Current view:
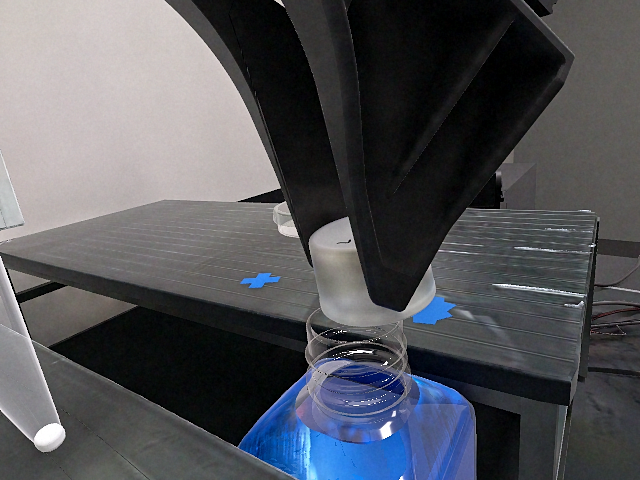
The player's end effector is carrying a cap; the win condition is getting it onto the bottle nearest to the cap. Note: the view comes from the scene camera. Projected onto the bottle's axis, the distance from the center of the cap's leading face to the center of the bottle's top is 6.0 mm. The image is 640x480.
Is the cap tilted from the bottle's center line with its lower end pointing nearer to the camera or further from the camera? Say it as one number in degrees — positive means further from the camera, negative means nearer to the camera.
3

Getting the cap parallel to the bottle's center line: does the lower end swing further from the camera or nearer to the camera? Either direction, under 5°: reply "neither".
neither

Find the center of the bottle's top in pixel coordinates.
(353, 318)

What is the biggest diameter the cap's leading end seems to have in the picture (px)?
116 px

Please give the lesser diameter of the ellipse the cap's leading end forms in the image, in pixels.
55 px

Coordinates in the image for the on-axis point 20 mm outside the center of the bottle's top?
(348, 264)

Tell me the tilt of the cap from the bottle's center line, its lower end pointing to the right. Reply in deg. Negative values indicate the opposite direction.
6

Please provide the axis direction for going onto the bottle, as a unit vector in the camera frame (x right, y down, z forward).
[0.11, 0.95, 0.28]

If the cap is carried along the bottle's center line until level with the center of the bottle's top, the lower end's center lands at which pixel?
(378, 310)

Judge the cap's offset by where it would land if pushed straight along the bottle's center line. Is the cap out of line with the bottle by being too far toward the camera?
No

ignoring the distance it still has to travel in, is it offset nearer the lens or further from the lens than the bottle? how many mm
further from the lens, 4.5 mm

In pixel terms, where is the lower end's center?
(376, 295)

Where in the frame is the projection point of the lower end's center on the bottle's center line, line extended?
(352, 302)
